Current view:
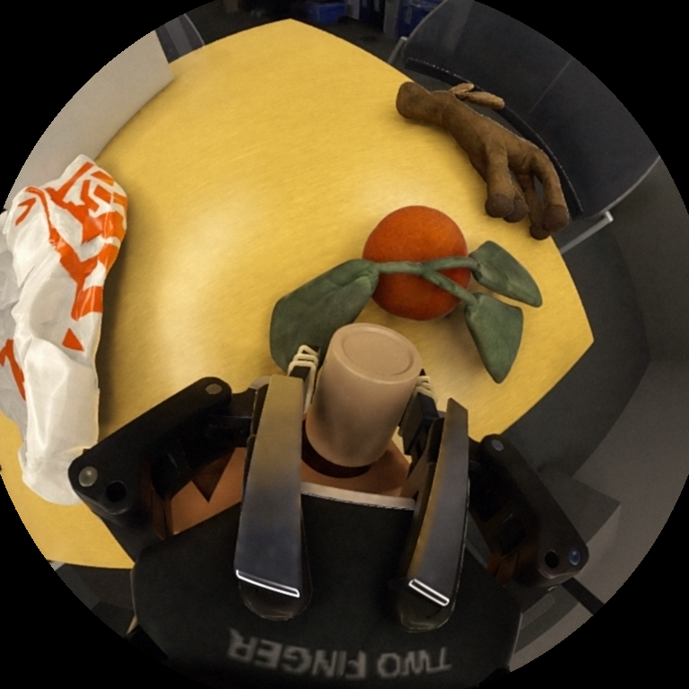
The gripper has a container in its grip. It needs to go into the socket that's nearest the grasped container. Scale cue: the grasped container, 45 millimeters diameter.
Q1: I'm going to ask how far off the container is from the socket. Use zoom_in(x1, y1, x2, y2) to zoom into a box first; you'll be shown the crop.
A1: zoom_in(240, 300, 470, 530)
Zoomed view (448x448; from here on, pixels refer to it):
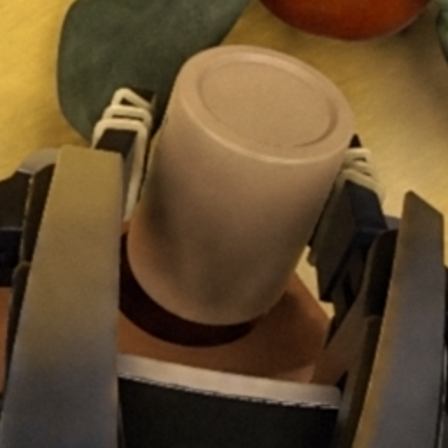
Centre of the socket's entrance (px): x=189, y=276
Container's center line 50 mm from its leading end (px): x=263, y=109
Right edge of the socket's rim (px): x=270, y=301
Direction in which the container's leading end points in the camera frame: [-0.20, 0.79, 0.59]
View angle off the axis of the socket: 42 degrees
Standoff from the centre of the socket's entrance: 8 mm
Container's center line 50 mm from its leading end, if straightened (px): x=265, y=89
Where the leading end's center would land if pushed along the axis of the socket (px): x=205, y=268
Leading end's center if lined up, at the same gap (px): x=195, y=258
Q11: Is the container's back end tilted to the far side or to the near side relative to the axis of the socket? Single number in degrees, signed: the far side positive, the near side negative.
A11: -9
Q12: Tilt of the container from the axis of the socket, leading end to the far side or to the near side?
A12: Far side
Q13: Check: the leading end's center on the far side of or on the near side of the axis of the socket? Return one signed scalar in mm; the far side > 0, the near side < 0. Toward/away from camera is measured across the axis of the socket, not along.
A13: +5
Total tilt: 9 degrees
